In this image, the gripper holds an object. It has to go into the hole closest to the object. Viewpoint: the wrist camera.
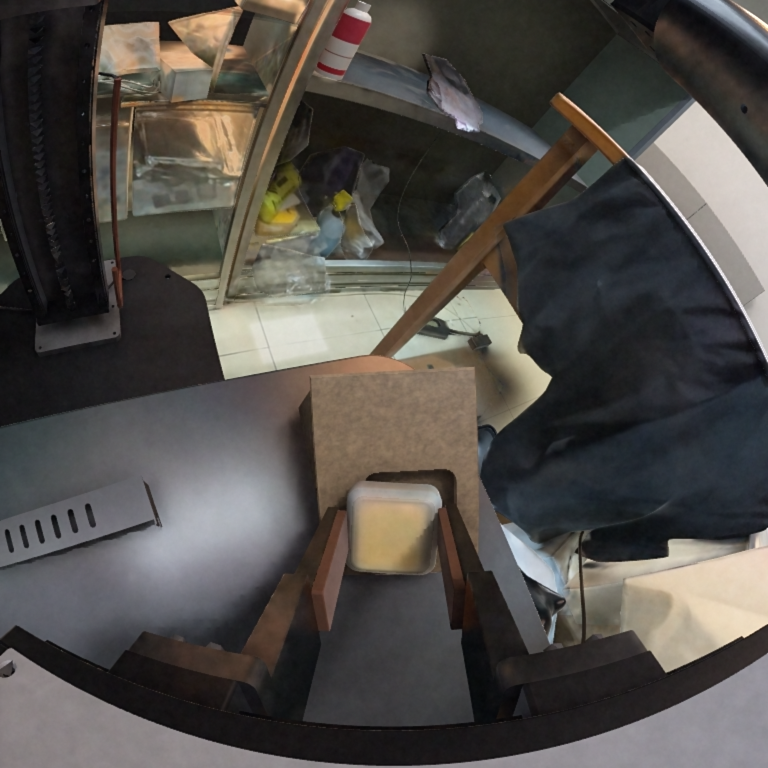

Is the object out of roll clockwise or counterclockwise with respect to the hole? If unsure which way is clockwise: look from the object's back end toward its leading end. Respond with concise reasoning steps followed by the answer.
Across its leading end, its midline runs from (348, 520) to (436, 526)
Matched to the hole, that would run from (349, 525) to (436, 521)
So it's rolled about 6° clockwise
So: clockwise
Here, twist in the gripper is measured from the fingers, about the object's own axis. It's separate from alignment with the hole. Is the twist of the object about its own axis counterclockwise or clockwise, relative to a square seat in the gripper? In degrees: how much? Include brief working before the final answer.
Across its leading end, its midline runs from (348, 520) to (436, 526)
Square in the fingers, that would run from (349, 524) to (436, 522)
So it's rolled about 6° clockwise
So: clockwise, 6 deg
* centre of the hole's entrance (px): (411, 515)
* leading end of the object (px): (392, 524)
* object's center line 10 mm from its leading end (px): (392, 533)
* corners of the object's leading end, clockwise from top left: (350, 478), (440, 484), (432, 565), (347, 559)
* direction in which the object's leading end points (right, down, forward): [0.04, 0.02, 1.00]
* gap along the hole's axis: 1.3 mm
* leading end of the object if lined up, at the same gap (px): (411, 516)
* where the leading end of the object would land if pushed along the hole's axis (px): (392, 522)
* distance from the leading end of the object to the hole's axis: 7.9 mm
